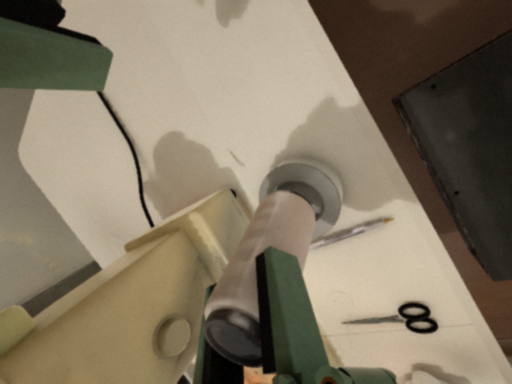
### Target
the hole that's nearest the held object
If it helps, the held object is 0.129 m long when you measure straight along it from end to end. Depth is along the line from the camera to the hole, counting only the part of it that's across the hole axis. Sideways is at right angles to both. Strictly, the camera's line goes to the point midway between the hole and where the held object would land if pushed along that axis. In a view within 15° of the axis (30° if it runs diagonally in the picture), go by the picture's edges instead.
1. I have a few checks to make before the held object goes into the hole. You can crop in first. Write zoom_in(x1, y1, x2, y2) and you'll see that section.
zoom_in(160, 120, 400, 360)
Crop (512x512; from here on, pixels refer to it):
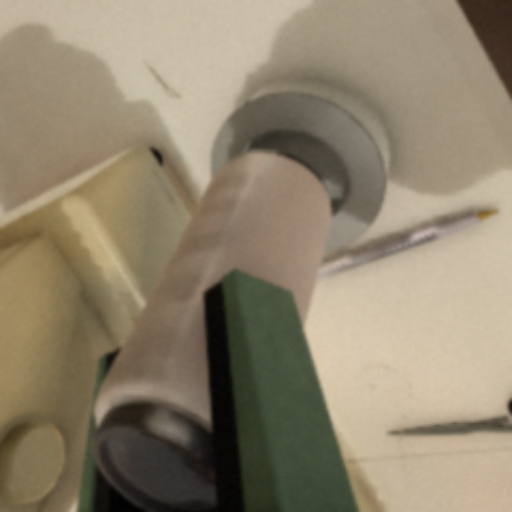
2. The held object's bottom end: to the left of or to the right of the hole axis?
left
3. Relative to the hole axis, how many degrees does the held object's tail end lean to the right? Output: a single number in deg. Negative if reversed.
5
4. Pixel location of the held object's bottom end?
[271, 196]
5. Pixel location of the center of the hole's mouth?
[291, 178]
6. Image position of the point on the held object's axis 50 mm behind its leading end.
[244, 262]
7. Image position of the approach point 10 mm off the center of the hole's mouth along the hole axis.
[286, 186]
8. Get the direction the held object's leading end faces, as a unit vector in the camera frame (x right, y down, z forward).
[0.32, -0.41, 0.85]
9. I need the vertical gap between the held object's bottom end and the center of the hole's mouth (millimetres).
24 mm
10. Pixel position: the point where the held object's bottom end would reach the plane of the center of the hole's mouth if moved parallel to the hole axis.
[283, 175]
